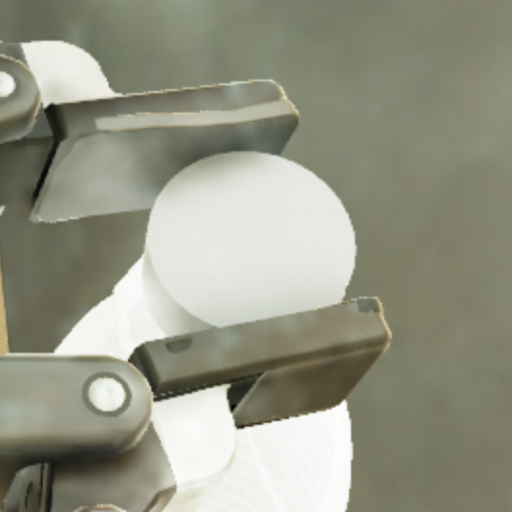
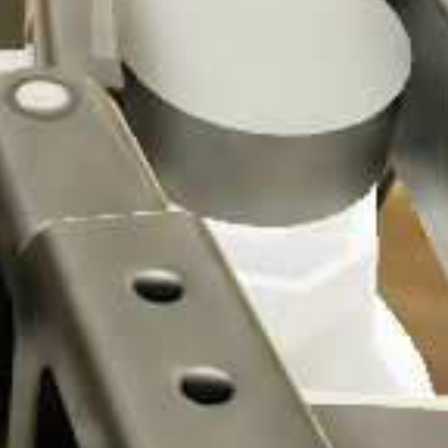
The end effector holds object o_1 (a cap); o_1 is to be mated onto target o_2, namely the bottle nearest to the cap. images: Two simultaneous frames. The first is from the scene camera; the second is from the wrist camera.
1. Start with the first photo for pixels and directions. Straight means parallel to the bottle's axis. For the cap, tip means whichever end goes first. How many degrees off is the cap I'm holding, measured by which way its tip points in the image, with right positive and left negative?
-4.4°
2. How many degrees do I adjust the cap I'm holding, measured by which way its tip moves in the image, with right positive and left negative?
4.4°
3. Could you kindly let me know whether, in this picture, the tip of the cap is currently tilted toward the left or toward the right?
The tip is tilted toward the left.
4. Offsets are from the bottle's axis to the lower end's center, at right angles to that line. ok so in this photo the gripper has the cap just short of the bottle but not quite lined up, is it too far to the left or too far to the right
too far to the right
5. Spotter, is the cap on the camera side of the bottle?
No
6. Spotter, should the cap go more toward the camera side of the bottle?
Yes
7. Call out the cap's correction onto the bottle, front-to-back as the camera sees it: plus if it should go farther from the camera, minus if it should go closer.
-4.0 mm
